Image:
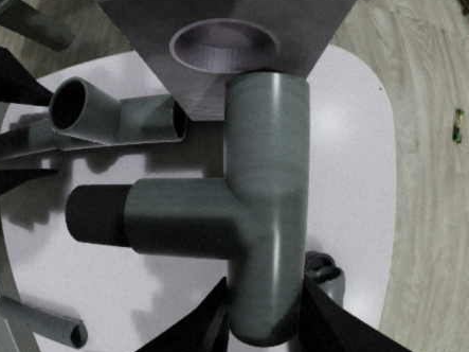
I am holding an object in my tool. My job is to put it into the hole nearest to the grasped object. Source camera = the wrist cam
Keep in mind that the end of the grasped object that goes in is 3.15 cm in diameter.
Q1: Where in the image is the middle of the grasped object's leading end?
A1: [267, 84]
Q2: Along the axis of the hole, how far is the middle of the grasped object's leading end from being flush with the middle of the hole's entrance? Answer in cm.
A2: 0.5 cm
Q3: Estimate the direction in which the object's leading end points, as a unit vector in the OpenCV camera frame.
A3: [0.01, -0.99, -0.17]
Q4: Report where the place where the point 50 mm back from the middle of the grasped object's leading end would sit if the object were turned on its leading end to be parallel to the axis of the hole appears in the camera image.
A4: [266, 220]
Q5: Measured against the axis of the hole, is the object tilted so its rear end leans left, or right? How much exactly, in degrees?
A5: right, 0.3°
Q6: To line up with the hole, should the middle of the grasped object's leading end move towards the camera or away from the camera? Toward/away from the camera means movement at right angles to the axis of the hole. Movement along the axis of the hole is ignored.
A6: towards
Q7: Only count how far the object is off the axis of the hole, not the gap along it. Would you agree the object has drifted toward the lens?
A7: No
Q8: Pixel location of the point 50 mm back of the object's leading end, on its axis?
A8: [266, 216]
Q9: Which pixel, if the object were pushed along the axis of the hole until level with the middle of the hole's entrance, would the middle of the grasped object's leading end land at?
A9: [267, 72]
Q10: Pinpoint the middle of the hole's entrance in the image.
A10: [224, 50]
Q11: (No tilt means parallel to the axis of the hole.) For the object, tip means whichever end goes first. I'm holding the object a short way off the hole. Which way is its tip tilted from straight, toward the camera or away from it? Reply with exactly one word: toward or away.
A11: toward
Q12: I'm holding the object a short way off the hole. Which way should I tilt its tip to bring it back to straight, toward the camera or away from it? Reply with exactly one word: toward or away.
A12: away
